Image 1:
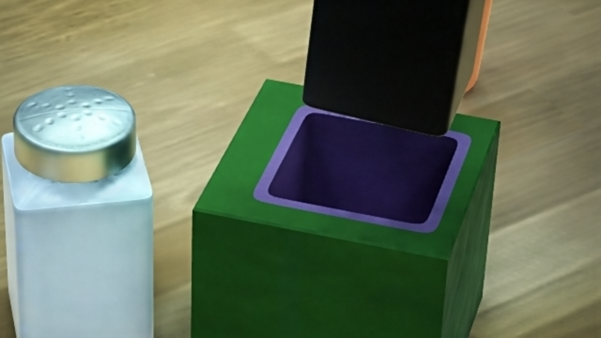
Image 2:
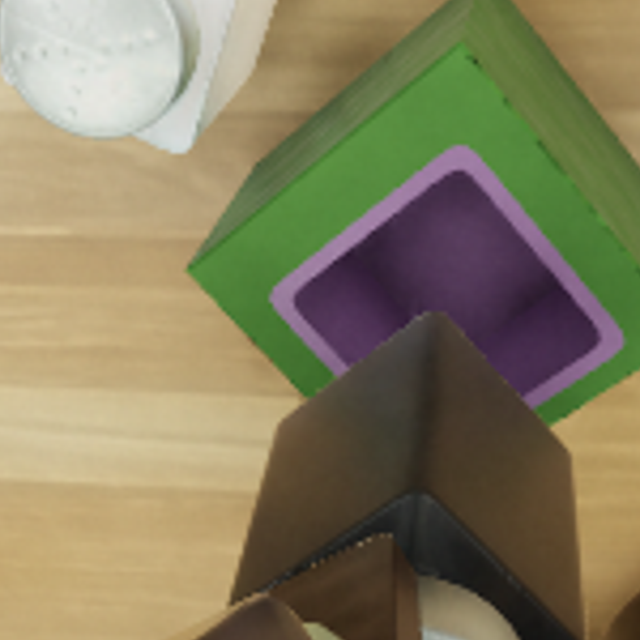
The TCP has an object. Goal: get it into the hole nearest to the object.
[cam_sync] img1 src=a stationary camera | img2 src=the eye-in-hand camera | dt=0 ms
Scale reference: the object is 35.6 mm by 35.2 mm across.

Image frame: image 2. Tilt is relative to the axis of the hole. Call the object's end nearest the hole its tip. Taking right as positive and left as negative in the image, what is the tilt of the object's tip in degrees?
-4°

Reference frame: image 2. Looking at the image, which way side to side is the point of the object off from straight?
Left

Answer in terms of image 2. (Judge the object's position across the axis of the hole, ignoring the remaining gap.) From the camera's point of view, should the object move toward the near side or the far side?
Toward the near side.
